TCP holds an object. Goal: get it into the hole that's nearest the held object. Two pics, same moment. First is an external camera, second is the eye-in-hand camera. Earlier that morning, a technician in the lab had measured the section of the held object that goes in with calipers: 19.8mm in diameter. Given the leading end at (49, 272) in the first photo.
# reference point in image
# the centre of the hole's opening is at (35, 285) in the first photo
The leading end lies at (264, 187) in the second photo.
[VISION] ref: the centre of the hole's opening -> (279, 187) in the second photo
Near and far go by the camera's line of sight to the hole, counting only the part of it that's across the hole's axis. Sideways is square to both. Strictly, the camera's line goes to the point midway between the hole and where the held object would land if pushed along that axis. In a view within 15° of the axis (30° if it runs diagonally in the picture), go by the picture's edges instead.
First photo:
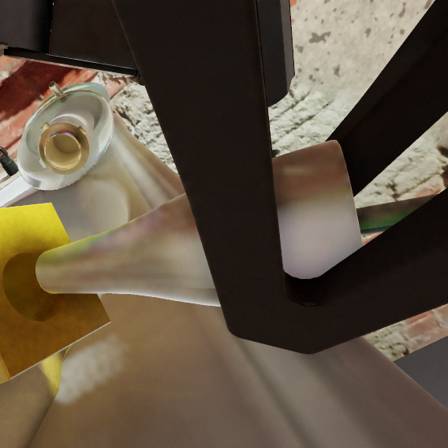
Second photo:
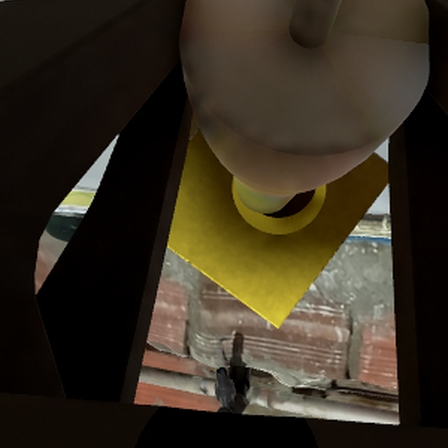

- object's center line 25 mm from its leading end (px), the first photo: (128, 259)
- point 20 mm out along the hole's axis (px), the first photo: (80, 255)
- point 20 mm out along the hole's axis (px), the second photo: (279, 194)
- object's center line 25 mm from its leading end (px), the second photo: (274, 151)
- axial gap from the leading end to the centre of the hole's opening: 4.5 mm
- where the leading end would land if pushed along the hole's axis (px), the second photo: (264, 185)
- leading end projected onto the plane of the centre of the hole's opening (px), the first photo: (40, 278)

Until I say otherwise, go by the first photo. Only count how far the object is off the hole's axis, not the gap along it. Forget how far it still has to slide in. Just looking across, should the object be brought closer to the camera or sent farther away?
closer

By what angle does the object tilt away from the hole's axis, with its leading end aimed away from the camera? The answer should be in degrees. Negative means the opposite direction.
-3

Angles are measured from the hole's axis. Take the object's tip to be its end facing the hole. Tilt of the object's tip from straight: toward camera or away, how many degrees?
Toward, 3°

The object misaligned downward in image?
No

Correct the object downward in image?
Yes

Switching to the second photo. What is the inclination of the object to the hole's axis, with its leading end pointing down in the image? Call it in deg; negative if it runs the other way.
+19
